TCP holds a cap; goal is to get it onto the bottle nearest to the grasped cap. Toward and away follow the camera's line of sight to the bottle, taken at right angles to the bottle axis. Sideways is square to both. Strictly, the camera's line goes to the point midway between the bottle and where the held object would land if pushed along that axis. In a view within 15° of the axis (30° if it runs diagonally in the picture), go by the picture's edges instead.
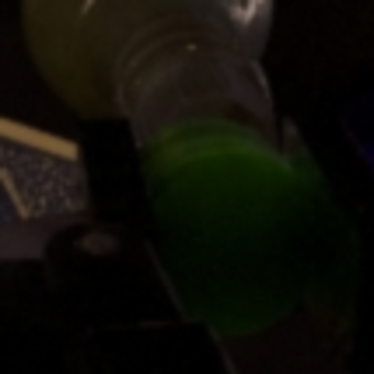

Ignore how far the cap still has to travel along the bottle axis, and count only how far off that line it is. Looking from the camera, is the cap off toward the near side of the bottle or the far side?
Far side
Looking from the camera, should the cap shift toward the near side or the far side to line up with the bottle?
Near side
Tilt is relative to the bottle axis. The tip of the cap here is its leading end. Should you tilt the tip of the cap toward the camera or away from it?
toward
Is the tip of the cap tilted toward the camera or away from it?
away
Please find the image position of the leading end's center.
(204, 202)
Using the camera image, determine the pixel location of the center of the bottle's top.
(214, 152)
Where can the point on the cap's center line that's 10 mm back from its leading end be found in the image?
(217, 226)
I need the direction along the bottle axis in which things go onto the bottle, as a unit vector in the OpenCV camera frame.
[-0.06, -0.29, 0.96]
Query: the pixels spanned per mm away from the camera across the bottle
6.2
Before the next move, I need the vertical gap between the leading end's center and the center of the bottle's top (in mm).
4.7
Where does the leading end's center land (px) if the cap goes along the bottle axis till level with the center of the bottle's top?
(198, 188)
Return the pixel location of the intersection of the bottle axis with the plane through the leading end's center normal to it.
(221, 166)
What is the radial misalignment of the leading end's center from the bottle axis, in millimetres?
6.0
